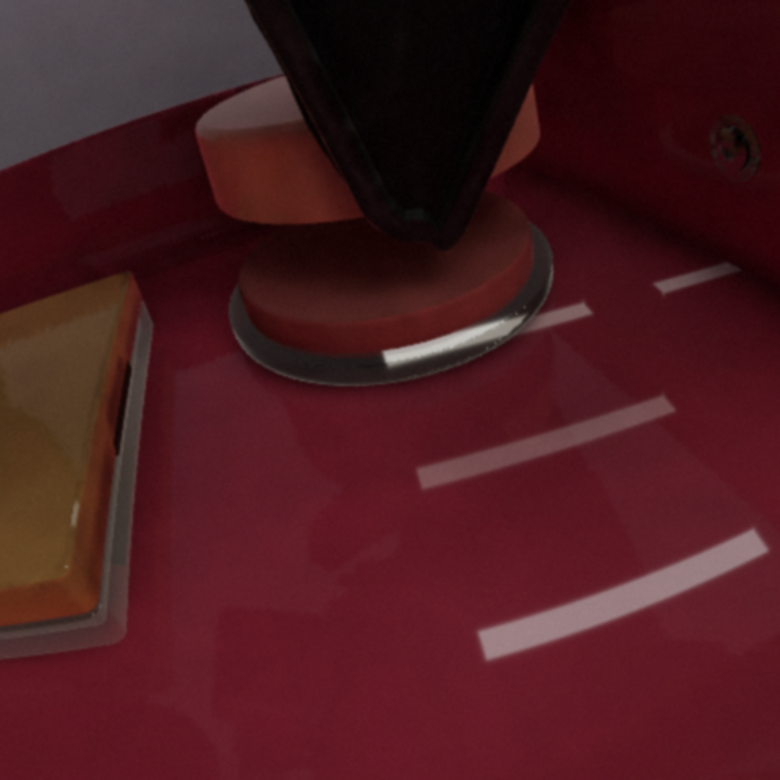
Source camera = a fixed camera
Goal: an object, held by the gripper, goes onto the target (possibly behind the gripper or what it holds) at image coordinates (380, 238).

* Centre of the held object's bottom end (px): (374, 152)
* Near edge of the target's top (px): (394, 315)
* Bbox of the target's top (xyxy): [236, 182, 531, 320]
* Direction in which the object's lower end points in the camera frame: [0.23, 0.84, 0.49]
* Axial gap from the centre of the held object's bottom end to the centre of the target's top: 11.5 mm
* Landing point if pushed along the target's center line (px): (387, 213)
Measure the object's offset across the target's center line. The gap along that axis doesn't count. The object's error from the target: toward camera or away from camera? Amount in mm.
Away from camera, 9.8 mm.
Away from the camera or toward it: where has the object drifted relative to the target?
Away from it
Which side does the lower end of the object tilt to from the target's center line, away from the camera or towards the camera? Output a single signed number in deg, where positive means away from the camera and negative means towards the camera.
+1
